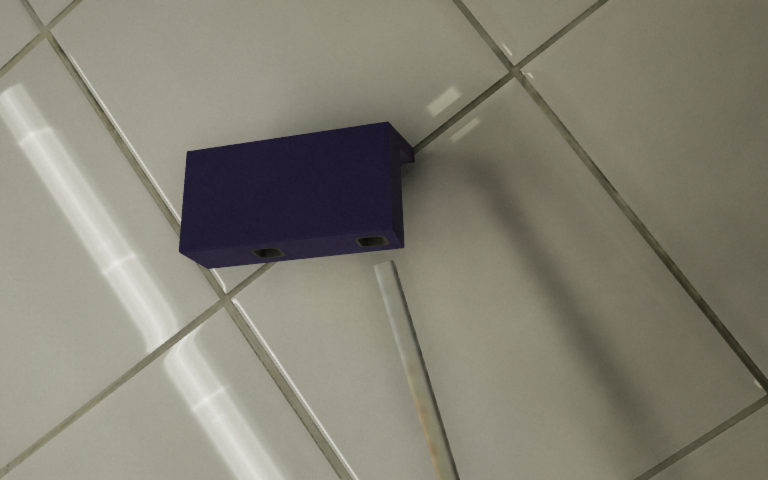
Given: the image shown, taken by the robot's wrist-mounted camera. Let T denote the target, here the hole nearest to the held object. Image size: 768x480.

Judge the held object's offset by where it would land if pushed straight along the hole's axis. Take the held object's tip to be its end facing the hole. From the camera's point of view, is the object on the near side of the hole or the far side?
The far side.

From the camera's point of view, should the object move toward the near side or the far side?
Toward the near side.

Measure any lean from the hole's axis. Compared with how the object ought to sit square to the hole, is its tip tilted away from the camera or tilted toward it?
Toward it

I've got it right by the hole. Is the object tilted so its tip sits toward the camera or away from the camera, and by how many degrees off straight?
Tip toward the camera, 5°

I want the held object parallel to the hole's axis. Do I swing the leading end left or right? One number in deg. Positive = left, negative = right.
-14

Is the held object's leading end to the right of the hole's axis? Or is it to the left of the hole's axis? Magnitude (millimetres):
right, 2.6 mm

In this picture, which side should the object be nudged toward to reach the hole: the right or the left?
It should be nudged toward the left.

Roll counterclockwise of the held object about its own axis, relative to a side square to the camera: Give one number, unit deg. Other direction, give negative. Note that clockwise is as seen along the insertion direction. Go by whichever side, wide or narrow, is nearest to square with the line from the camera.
5

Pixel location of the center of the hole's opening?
(372, 241)

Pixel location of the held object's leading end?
(384, 264)

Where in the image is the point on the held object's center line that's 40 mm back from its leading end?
(436, 438)

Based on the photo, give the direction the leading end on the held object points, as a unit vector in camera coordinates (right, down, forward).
[-0.28, -0.93, 0.25]

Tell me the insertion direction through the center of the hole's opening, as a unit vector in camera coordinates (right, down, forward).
[-0.04, -0.94, 0.34]

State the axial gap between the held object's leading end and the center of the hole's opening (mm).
5.1 mm

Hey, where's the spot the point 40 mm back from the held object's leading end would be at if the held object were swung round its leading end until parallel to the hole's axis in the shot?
(391, 446)

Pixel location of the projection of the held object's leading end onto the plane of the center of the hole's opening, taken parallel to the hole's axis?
(383, 243)
